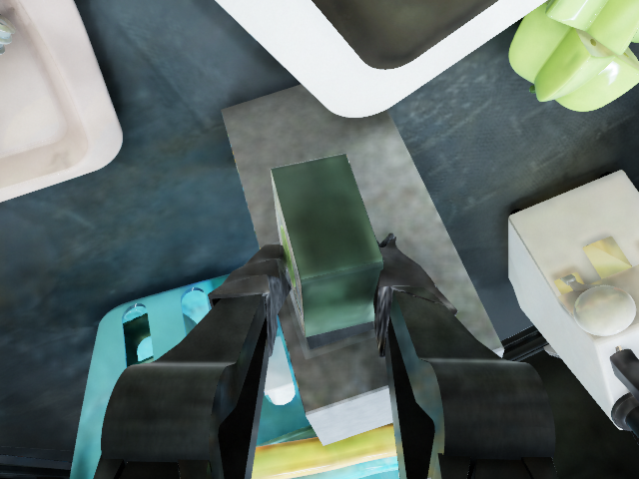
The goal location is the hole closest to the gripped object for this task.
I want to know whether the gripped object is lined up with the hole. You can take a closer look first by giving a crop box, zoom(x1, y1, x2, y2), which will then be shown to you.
zoom(220, 170, 430, 380)
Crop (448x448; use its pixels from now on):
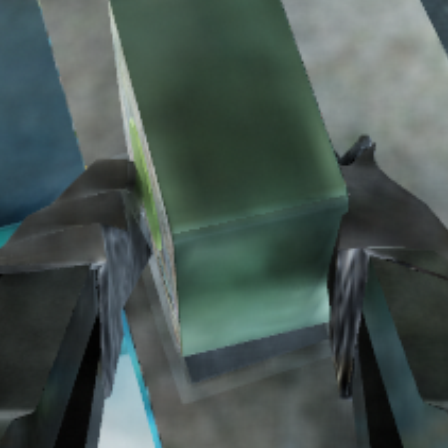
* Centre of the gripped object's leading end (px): [223, 229]
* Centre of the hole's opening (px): [225, 247]
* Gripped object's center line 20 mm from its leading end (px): [223, 160]
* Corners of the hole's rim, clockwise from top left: [121, 168], [261, 123], [340, 335], [185, 386]
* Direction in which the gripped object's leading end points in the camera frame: [0.01, 0.52, 0.86]
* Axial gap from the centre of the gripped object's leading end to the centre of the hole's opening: 5 mm
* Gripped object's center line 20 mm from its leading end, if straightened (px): [203, 161]
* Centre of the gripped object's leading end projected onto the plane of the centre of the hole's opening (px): [228, 245]
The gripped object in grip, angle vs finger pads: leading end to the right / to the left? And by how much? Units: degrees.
0 deg
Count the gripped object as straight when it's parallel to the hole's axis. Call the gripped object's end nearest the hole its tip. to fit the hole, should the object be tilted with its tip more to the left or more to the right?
right
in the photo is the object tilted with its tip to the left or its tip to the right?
left
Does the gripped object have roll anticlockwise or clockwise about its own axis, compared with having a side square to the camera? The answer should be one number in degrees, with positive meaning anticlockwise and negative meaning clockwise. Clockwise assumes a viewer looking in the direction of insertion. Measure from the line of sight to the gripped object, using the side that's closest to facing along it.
+14
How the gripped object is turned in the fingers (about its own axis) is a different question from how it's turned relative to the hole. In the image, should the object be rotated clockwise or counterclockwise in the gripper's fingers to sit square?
clockwise
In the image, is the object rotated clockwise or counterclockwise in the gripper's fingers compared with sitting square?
counterclockwise
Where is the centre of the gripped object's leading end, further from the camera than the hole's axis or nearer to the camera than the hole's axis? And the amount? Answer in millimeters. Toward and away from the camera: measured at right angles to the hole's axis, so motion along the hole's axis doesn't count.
0 mm
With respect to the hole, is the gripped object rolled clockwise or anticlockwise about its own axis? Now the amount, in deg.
2 deg clockwise
